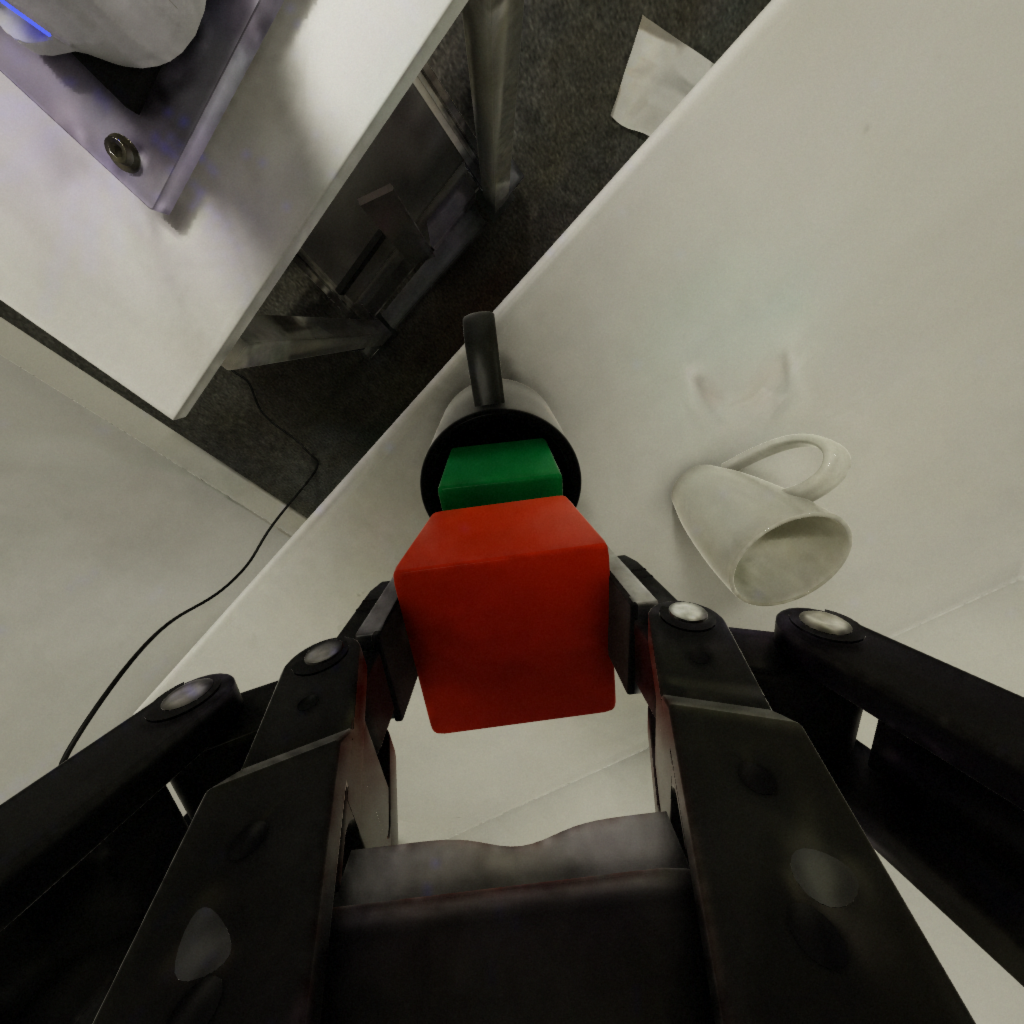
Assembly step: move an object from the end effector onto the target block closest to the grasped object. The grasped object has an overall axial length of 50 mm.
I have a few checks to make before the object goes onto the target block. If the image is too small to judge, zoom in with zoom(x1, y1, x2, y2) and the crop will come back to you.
zoom(280, 420, 640, 780)
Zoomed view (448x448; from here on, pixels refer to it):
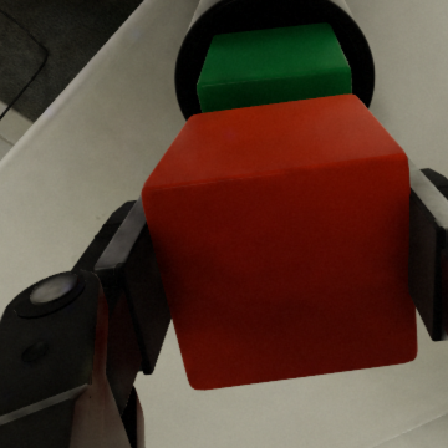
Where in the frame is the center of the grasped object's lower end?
[283, 177]
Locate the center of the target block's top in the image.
[281, 141]
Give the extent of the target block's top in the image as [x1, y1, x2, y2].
[194, 67, 354, 203]
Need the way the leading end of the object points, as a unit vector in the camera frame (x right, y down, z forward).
[-0.04, -0.28, 0.96]
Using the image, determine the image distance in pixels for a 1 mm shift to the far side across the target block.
2.4
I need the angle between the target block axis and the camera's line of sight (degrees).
34
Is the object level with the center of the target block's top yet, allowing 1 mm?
no
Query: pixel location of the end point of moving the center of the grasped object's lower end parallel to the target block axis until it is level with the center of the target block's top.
[281, 149]
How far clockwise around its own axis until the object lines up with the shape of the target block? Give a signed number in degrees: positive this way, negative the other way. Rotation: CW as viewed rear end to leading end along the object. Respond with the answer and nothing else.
1
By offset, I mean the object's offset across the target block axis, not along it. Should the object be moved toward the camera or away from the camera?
toward the camera
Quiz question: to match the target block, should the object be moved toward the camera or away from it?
Toward it
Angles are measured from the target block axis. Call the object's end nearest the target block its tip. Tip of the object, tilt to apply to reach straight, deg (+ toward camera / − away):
14°
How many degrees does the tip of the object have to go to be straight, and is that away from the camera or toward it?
14°, toward the camera
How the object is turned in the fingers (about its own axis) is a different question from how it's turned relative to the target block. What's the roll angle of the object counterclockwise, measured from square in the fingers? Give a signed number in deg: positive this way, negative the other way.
1
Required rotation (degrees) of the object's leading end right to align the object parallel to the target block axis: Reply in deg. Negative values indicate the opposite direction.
0
